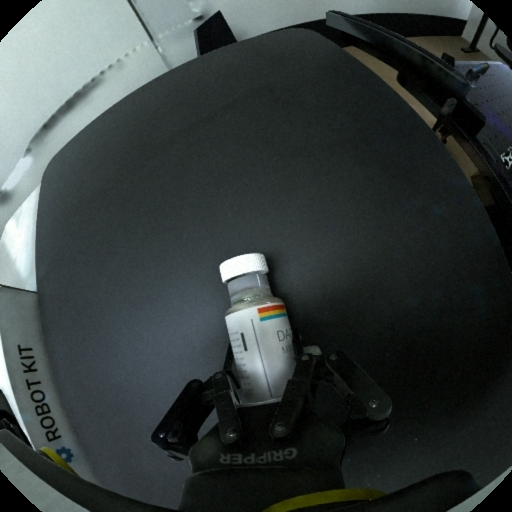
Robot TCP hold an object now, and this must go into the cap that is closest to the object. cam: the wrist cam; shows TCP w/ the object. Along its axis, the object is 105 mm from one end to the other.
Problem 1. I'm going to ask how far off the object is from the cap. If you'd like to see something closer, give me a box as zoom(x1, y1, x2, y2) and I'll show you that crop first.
zoom(150, 250, 340, 440)
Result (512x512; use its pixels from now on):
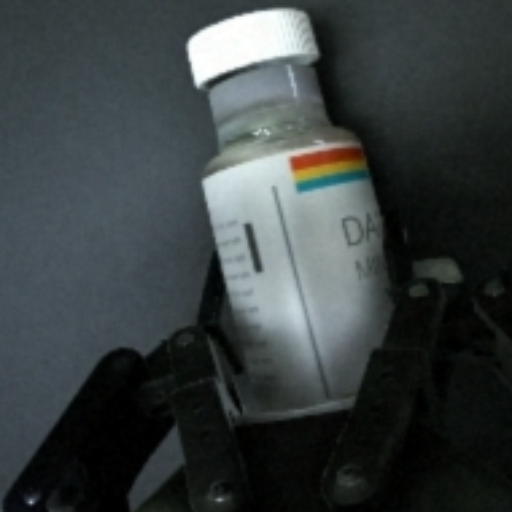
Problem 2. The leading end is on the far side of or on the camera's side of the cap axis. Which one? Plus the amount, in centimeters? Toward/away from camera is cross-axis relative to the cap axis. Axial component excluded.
Hard to tell from this view: probably between 0.40 cm to the camera's side and 1.70 cm to the far side. I'd look again from closer, or from another side.
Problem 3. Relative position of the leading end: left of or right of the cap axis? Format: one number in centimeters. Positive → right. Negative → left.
0.02
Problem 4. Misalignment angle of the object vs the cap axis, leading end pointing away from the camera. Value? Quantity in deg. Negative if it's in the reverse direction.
6
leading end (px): (261, 83)
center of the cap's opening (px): (258, 73)
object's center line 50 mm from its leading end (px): (300, 237)
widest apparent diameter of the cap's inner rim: 110 px
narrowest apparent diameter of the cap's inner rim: 19 px
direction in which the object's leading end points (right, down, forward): [-0.24, -0.90, 0.35]
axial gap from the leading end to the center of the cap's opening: 0.30 cm
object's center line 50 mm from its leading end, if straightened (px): (302, 235)
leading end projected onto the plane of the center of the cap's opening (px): (259, 75)
